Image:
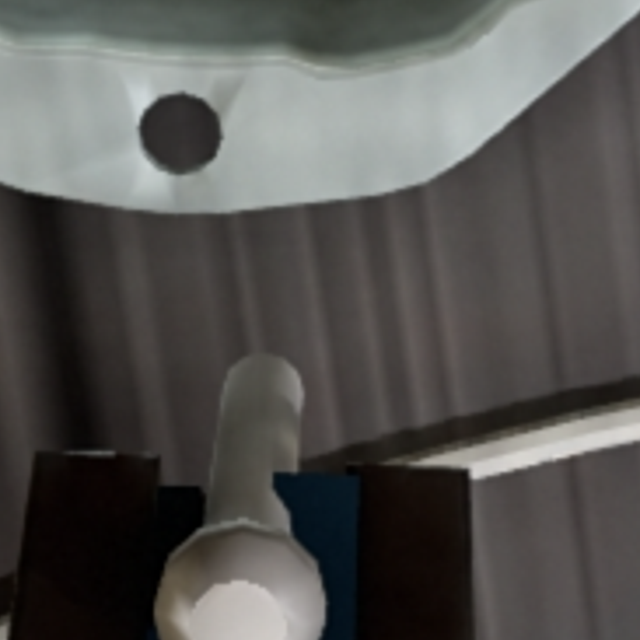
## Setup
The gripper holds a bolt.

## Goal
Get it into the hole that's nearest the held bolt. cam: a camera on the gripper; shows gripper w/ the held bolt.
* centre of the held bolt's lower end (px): (263, 386)
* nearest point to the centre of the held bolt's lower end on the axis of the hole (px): (169, 182)
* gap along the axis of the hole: 8.8 mm
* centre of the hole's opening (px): (179, 134)
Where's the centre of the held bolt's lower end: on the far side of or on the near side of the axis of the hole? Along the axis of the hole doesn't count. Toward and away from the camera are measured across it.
far side
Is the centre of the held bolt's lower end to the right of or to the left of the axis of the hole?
right
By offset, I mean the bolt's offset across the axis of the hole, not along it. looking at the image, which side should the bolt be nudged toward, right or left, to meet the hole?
left
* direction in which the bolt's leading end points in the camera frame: [0.01, -0.16, 0.99]
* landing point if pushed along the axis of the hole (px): (267, 327)
